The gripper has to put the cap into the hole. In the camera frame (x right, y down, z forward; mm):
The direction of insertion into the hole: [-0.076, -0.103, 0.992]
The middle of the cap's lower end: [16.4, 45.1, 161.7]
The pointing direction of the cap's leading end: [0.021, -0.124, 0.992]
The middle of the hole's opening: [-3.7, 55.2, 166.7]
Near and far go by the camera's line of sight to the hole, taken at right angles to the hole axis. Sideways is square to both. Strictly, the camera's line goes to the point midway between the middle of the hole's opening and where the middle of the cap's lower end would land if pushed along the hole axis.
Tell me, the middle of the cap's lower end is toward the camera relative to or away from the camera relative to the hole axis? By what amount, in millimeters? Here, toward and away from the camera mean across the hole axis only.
toward, 5.0 mm
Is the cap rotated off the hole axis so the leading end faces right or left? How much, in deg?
right, 5.7°
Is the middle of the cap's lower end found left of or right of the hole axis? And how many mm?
right, 21.9 mm
